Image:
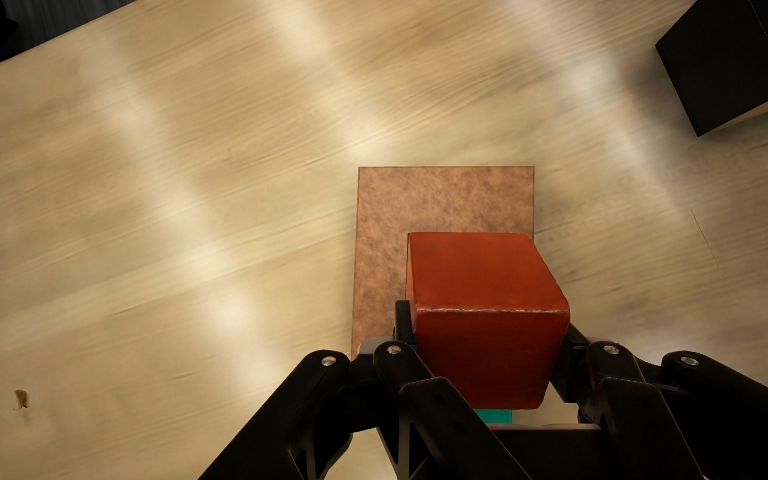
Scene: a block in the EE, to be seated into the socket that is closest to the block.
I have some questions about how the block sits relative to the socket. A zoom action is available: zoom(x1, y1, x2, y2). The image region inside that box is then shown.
zoom(340, 190, 560, 410)
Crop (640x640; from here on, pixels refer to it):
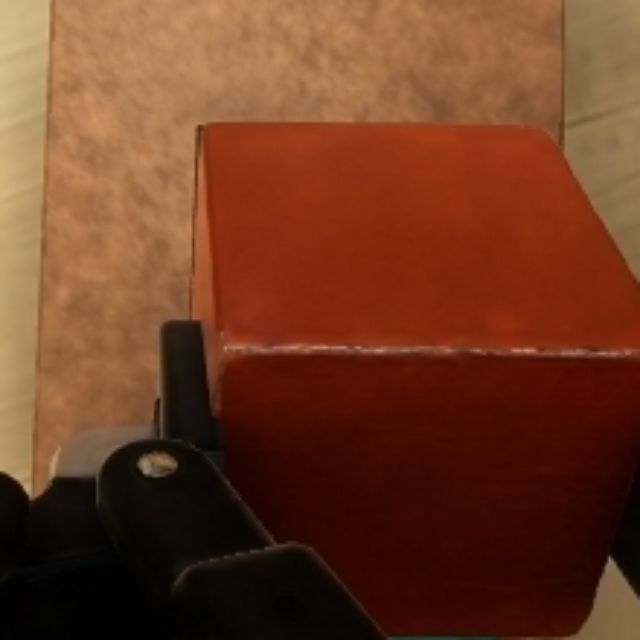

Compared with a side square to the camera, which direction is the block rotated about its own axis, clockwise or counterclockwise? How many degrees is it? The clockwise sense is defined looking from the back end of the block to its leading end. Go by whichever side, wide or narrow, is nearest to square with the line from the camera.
clockwise, 18°

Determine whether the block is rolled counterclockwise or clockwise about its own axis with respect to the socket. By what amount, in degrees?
clockwise, 1°
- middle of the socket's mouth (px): (324, 258)

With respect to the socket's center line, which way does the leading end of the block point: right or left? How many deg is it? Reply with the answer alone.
left, 6°

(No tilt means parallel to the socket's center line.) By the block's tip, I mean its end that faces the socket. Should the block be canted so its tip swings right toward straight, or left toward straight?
Right
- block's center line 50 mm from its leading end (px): (419, 509)
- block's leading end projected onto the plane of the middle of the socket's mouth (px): (344, 252)
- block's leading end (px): (354, 257)

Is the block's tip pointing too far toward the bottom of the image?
No

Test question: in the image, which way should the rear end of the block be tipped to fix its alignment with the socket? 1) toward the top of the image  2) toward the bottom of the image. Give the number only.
1

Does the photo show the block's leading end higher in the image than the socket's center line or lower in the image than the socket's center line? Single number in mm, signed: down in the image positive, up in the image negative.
-1.3

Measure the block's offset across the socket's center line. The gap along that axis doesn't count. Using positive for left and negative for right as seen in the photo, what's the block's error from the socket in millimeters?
-3.8 mm
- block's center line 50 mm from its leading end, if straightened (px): (374, 268)
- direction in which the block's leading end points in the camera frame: [0.01, -0.52, 0.85]

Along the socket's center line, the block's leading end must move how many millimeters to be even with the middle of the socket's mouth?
Hard to tell when looking along the axis: about 31 to 55 mm. A side view would help.
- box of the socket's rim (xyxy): [187, 124, 464, 400]
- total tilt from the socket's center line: 36°
